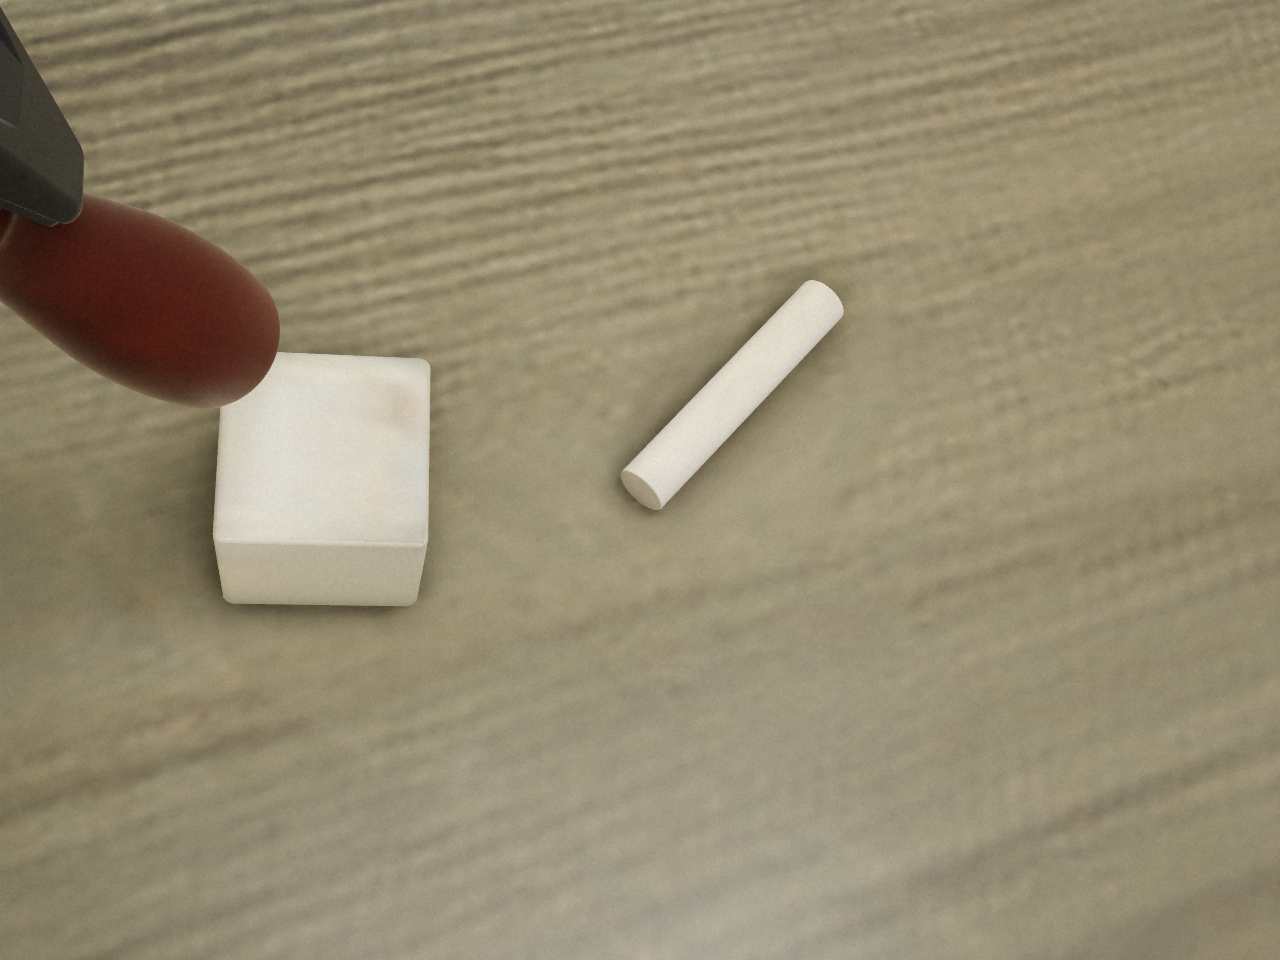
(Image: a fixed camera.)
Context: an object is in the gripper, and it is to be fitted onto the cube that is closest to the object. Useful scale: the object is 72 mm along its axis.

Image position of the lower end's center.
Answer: (213, 337)

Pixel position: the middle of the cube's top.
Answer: (324, 444)

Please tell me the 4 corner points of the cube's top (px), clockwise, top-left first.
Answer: (223, 346), (429, 354), (427, 544), (211, 539)

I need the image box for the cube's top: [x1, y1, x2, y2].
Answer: [211, 346, 429, 544]

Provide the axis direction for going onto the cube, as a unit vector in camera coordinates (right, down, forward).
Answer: [-0.16, 0.37, 0.92]

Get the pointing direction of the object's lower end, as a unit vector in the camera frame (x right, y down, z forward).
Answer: [0.21, 0.15, 0.97]

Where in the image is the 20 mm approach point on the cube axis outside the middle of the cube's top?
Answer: (322, 385)

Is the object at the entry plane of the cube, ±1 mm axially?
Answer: no

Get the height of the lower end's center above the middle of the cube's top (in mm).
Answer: 38.2

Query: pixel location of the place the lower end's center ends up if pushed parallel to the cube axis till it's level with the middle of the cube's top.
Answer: (231, 457)

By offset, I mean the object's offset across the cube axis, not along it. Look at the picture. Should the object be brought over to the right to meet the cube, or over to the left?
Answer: right

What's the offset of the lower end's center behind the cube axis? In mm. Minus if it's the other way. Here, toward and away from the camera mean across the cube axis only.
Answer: -1.0

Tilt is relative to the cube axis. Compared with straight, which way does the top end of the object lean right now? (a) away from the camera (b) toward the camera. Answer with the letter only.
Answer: b

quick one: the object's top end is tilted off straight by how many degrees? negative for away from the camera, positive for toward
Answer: +10.5°

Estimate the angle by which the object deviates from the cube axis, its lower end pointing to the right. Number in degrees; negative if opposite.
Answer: 22.4

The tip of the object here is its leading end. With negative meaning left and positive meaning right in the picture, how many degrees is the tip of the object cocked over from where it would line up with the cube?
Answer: 22.4°
